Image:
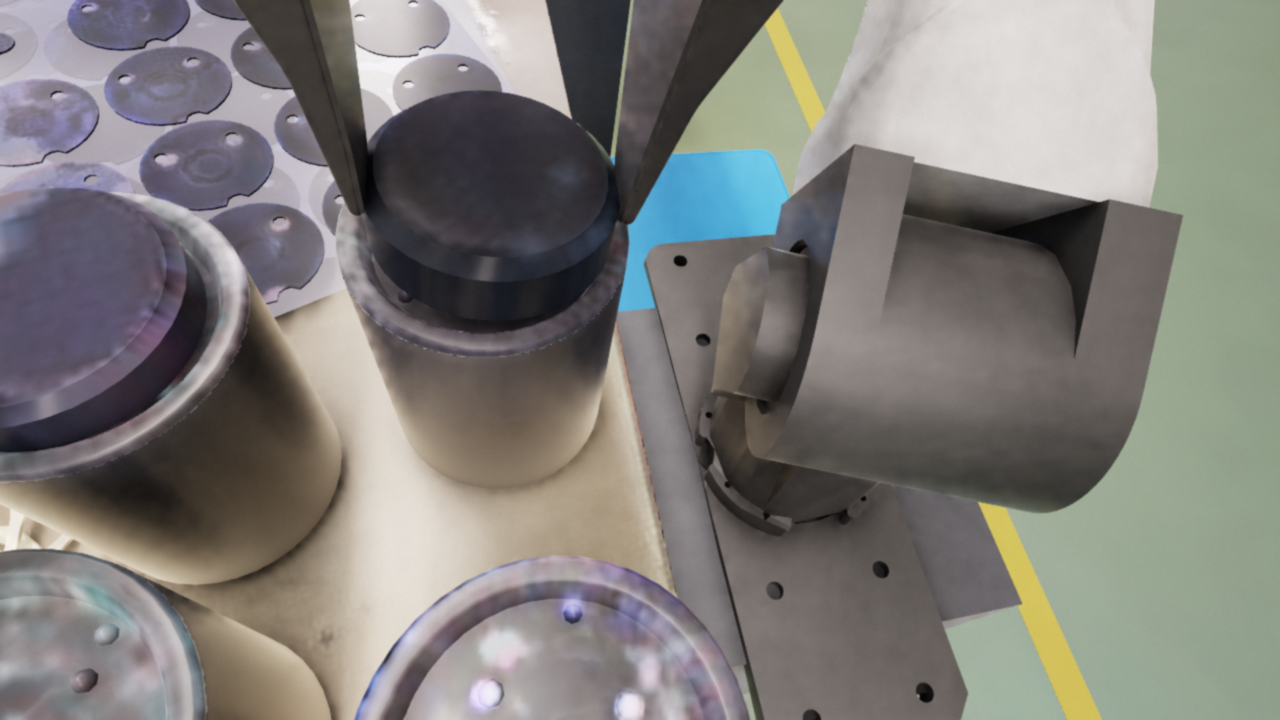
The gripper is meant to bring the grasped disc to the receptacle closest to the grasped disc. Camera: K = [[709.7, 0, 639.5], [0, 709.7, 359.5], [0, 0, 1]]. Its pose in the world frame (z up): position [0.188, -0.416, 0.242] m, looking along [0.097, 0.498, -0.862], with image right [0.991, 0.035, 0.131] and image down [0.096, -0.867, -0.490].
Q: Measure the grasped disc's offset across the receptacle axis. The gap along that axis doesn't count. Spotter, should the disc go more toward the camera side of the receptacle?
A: No
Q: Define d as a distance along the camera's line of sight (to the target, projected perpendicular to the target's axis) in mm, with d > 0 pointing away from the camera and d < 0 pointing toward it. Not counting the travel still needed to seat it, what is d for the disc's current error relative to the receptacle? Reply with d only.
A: -2
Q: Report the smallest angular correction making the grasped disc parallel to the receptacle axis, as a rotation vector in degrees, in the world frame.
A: [2, -4, 0]
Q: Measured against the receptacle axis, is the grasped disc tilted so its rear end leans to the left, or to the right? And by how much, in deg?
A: right, 4 deg
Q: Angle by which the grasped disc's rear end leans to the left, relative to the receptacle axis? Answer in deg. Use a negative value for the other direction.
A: -4
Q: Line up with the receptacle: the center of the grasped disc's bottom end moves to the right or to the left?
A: left
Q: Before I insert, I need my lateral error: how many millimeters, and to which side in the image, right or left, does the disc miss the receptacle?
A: 2 mm, right
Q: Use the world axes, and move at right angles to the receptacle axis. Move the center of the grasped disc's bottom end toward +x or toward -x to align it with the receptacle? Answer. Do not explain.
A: -x
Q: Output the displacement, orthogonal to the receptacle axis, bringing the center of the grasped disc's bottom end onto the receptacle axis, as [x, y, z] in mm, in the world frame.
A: [-2.0, 2.1, 0.0]
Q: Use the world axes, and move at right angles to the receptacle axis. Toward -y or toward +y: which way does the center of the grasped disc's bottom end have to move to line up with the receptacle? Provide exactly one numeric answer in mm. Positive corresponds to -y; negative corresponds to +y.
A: -2
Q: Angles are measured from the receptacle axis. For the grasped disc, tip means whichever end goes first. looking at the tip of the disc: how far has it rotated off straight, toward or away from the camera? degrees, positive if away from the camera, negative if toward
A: -2°
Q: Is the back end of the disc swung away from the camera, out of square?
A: Yes
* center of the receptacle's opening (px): (486, 226)
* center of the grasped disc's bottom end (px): (492, 221)
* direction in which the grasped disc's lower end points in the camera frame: [-0.20, 0.52, 0.83]
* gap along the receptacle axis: 5 mm
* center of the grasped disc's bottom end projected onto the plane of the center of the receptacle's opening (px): (493, 234)
